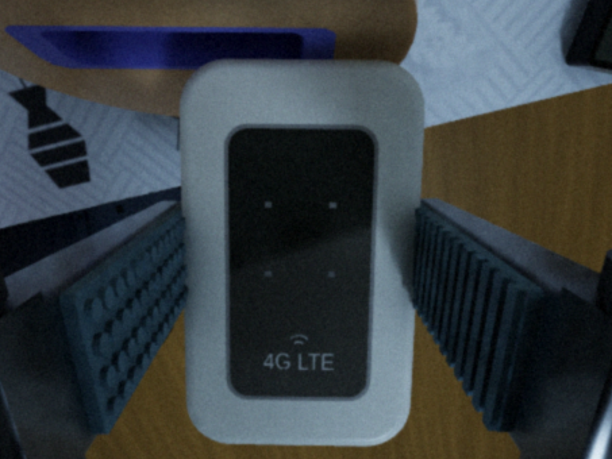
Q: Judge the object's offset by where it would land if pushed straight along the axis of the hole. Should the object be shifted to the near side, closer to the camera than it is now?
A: No
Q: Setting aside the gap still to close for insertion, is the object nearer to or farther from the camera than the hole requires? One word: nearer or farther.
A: nearer
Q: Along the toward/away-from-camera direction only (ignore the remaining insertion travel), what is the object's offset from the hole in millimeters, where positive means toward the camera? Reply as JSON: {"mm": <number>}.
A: {"mm": 4}
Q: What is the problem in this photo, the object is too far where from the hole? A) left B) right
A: B
